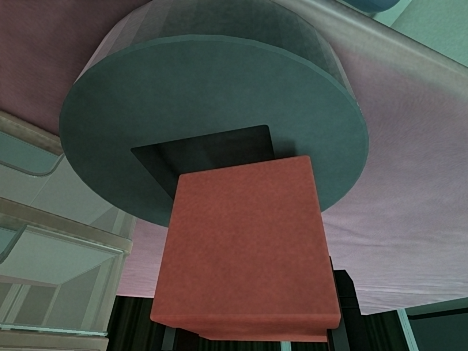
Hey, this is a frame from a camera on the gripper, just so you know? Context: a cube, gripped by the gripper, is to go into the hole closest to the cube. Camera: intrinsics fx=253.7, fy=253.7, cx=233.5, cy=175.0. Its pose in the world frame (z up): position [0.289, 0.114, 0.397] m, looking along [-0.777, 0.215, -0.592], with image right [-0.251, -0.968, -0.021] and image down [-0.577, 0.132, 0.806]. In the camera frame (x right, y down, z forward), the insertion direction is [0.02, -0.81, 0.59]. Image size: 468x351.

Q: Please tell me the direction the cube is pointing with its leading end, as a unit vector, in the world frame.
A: [-0.03, -0.01, -1.00]

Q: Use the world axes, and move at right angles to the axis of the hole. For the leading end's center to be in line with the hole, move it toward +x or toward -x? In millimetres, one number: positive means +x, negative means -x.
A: 12.6

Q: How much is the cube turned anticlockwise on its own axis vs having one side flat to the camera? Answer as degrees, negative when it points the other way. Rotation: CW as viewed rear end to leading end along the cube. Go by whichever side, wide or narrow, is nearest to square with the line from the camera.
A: 11.8

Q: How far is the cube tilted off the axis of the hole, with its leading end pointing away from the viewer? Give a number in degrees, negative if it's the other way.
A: 1.6

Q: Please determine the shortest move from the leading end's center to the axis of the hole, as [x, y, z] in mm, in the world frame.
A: [12.6, 20.8, 0.0]

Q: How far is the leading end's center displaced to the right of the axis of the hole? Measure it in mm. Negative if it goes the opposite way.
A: 23.4

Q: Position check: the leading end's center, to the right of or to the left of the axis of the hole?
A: right

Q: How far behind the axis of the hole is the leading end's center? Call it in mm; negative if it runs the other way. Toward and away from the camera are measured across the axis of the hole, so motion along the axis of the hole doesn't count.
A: 6.8

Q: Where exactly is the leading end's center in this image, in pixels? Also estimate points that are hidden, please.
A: (254, 199)

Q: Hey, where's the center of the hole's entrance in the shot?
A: (216, 179)

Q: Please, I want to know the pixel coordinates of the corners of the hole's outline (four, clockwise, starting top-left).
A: (127, 148), (268, 123), (284, 203), (185, 214)

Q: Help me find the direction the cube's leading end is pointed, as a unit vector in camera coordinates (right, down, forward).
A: [0.04, -0.79, 0.61]

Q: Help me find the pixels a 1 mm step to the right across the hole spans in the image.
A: 1.6

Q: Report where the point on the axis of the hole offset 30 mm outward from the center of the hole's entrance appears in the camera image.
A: (213, 224)

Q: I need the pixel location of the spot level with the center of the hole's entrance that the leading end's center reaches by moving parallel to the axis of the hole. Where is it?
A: (253, 186)
